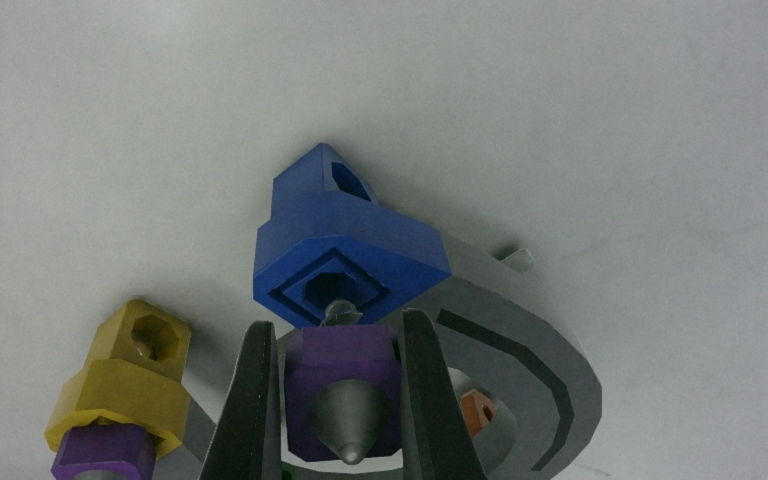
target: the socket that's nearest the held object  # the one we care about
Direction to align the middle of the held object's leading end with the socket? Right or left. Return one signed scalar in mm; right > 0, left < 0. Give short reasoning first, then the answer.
Leading end at x=340, y=307, socket at x=331, y=293
Gap along the axis ≈ 1.9 mm
Pushed straight in, it lands at x=339, y=301
Its miss has a component of 7.7 px right
Scale that way ≈ 4.43 px/mm
Offset = 7.7 / 4.43 = 1.7 mm
Answer: -1.7
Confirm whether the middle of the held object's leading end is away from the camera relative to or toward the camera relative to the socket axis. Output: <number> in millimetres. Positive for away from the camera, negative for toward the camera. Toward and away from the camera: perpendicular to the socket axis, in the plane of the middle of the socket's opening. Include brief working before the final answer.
Leading end at x=340, y=307, socket at x=331, y=293
Gap along the axis ≈ 1.9 mm
Pushed straight in, it lands at x=339, y=301
Its miss has a component of 7.7 px away from the camera
Scale that way ≈ 3.0 px/mm
Offset = 7.7 / 3.0 = 2.6 mm
Answer: 2.6
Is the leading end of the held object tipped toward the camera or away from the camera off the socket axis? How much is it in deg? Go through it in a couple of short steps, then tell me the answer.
If it were straight, the held object would be seen about 48° from end-on
It's seen about 31° from end-on
Its back end leans 48 - 31 = 17° toward the camera, so its leading end points away from the camera
Answer: Away, 17°
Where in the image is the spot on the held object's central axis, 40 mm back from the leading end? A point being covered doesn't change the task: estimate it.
x=351, y=440
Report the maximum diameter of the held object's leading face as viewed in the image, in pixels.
28 px
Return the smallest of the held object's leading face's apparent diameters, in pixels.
24 px
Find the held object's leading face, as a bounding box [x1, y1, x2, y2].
[326, 295, 354, 318]
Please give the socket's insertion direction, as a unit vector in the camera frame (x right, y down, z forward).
[-0.11, -0.66, 0.75]
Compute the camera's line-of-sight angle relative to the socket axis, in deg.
47°
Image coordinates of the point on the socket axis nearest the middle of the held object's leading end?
x=332, y=300
